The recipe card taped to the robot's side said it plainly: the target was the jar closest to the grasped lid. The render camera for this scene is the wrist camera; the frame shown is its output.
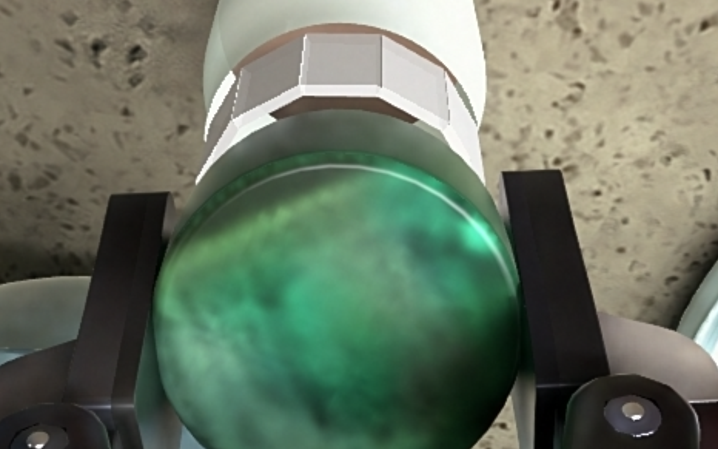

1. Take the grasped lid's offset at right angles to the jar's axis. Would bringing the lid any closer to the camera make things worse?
No

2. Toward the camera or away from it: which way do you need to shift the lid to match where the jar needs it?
Toward

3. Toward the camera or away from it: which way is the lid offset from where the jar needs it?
Away

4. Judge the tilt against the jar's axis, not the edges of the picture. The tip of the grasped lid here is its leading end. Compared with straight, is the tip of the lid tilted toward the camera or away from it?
The tip is tilted 14° away from the camera.

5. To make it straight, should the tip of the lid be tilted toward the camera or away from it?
The tip should be tilted 14° toward the camera.

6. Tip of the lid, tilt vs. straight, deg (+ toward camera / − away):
-14°
